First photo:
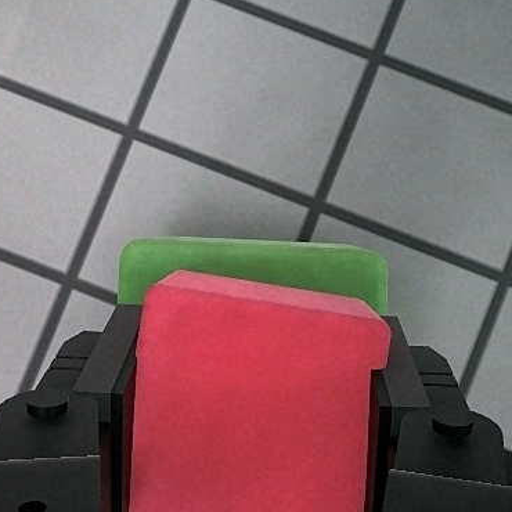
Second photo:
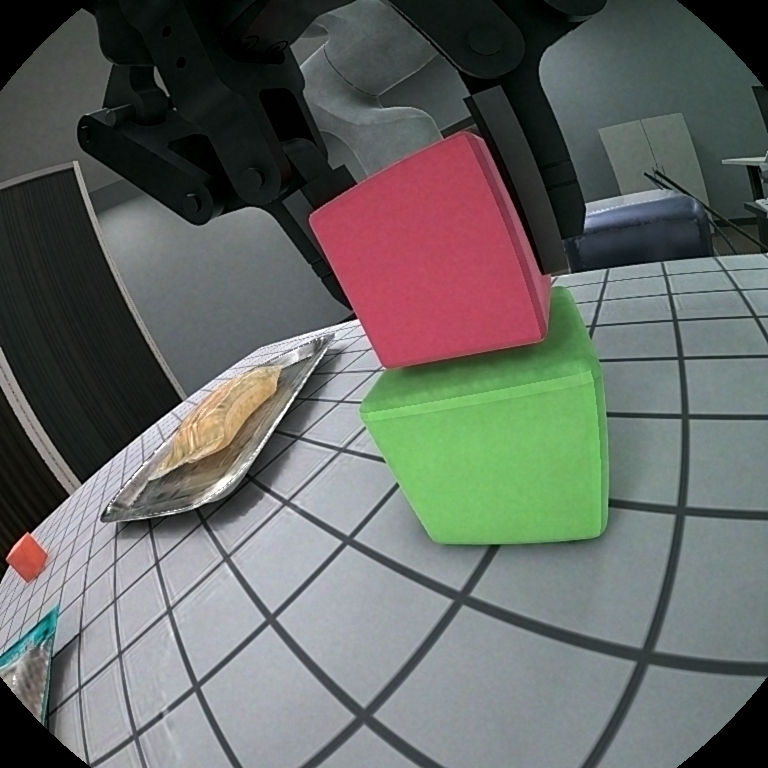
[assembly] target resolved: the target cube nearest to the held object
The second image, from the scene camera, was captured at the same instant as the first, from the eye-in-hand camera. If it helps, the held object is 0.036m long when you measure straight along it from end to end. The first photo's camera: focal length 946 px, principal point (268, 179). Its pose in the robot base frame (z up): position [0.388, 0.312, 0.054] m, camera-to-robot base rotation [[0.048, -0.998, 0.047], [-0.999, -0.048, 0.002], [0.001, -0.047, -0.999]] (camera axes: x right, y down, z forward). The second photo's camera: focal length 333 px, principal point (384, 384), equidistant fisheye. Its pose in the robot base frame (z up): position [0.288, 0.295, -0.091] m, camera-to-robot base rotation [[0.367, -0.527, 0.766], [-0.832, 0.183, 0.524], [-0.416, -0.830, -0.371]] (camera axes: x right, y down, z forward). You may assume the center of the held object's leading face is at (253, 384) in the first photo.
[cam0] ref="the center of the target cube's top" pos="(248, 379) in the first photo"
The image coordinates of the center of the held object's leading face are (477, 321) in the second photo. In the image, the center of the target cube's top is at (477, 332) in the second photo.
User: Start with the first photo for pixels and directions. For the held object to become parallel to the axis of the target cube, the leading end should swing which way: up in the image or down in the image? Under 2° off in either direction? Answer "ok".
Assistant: ok
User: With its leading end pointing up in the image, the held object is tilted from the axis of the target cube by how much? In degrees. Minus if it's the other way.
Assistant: 1
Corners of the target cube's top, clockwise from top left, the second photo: (416, 322), (563, 281), (595, 358), (353, 406)
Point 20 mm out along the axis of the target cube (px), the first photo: (245, 400)
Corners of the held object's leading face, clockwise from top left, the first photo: (172, 268), (367, 299), (335, 501), (139, 468)
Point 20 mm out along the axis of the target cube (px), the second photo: (446, 252)
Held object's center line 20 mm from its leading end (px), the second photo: (445, 239)
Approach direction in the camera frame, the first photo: [0.00, 0.05, 1.00]
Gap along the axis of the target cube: 2.9 mm
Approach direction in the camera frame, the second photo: [0.42, 0.83, 0.37]
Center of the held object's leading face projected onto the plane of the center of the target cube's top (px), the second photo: (481, 332)
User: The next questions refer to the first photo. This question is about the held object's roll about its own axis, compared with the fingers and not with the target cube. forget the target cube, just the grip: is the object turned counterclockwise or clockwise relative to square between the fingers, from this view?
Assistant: clockwise
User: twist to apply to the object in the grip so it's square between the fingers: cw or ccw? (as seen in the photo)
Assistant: ccw
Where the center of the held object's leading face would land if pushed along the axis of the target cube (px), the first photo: (254, 381)
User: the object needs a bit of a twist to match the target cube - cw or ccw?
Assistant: ccw
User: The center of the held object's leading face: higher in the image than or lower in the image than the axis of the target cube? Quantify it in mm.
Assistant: 0.3 mm lower
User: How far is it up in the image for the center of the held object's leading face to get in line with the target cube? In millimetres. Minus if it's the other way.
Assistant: 0.3
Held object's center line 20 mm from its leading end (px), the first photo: (251, 407)
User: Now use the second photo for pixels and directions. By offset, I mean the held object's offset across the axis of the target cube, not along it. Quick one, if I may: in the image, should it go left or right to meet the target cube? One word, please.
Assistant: left
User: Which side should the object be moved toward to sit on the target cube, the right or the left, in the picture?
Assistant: left
